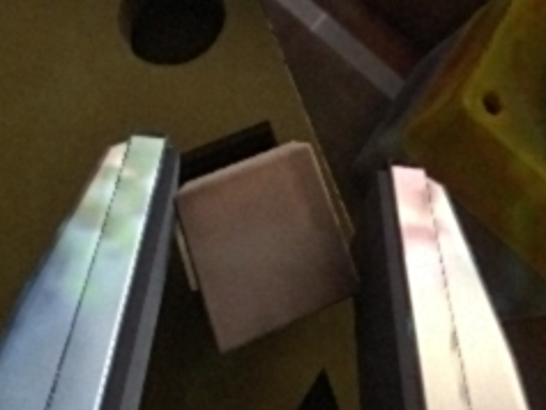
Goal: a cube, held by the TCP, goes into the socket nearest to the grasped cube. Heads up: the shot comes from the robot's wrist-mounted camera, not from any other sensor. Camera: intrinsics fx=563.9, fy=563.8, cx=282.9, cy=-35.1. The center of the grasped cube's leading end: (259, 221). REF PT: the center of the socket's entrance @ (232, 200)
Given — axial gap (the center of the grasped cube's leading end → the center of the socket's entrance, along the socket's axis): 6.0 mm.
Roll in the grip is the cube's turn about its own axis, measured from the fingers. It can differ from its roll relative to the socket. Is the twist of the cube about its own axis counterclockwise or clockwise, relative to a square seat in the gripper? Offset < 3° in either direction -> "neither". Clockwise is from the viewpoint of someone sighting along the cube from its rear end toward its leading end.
Counterclockwise
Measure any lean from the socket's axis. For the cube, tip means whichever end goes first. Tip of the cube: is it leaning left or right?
Left.
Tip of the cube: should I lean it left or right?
Right.
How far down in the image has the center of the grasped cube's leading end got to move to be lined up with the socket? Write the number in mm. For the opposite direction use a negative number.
-3
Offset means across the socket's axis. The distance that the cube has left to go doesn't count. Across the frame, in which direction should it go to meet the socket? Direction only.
left
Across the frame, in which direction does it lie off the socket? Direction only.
right
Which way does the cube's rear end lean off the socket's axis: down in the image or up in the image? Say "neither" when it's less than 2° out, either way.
Down
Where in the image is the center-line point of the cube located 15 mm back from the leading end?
(264, 238)
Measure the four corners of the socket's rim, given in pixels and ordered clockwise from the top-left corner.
(155, 163), (268, 119), (313, 238), (192, 292)
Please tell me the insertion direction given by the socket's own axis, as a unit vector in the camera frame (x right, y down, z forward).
[-0.03, 0.43, 0.90]
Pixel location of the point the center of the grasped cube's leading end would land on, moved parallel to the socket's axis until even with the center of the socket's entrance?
(259, 222)
